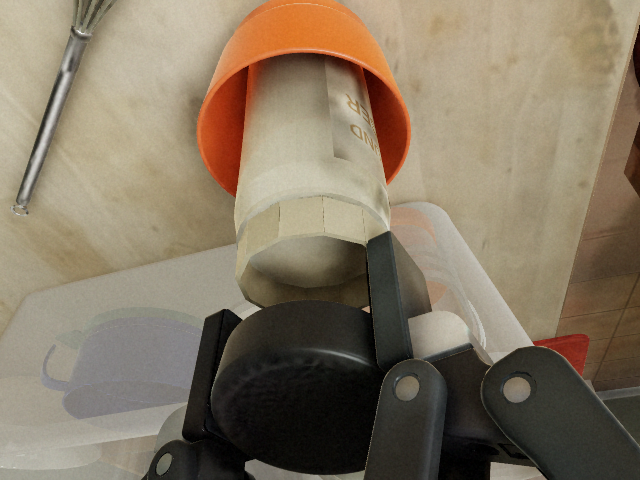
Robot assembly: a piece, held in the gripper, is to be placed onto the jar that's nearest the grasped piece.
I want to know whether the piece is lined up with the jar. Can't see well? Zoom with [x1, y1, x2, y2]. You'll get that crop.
[200, 160, 520, 480]
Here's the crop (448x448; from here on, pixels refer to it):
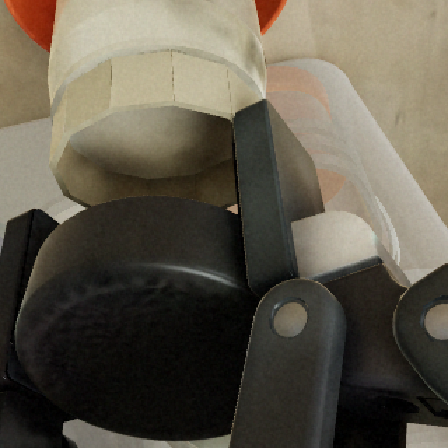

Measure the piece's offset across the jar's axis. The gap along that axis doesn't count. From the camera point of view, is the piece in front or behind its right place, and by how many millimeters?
Behind, 6.2 mm

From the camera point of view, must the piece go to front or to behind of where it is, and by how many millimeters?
To front, 6.2 mm

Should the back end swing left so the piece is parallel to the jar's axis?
No

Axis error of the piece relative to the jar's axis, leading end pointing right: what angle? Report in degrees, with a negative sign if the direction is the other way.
6

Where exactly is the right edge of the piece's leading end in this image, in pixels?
(300, 298)

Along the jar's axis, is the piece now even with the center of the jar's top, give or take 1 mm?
No

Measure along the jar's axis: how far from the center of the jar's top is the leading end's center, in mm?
22.5 mm

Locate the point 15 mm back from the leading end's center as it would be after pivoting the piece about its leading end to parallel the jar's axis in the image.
(168, 375)

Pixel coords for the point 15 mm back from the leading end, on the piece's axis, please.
(158, 365)

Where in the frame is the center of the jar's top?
(160, 170)

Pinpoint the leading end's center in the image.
(165, 291)

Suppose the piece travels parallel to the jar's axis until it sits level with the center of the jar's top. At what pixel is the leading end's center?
(161, 187)

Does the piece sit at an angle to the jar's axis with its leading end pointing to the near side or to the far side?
Far side

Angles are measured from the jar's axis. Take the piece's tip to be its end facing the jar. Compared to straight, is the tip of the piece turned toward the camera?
No

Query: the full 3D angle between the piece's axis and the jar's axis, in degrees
16 deg
